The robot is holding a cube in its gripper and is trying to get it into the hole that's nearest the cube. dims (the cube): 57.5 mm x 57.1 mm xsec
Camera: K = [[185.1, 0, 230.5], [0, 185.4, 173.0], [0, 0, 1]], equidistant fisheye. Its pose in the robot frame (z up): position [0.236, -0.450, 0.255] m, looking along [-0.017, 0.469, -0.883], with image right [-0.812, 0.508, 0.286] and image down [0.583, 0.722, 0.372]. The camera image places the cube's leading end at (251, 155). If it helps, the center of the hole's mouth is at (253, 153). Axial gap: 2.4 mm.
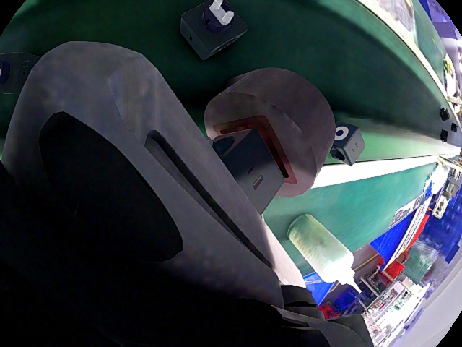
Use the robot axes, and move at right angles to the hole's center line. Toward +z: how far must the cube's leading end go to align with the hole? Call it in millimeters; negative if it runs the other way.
1.7
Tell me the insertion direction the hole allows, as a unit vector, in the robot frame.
[-0.90, 0.00, -0.43]
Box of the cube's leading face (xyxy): [219, 127, 286, 179]
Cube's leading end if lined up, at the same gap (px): (251, 154)
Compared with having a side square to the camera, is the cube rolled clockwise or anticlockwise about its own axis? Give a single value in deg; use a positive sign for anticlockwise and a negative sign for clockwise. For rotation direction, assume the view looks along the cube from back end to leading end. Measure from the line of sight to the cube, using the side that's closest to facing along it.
-30
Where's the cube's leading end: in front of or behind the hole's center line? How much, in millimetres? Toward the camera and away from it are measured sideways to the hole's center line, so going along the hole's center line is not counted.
2.3 mm behind
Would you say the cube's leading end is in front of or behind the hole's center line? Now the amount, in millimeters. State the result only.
2.3 mm behind
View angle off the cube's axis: 57°
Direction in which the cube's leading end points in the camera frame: [0.61, -0.67, 0.41]
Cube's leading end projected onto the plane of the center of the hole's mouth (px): (252, 154)
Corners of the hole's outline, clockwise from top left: (218, 130), (262, 123), (290, 178), (246, 173)
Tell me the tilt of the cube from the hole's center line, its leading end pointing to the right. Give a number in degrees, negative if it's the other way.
1
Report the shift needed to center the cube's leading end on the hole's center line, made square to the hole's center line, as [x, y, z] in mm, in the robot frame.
[-0.8, -1.4, 1.7]
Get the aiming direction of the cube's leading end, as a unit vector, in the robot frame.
[-0.90, 0.02, -0.44]
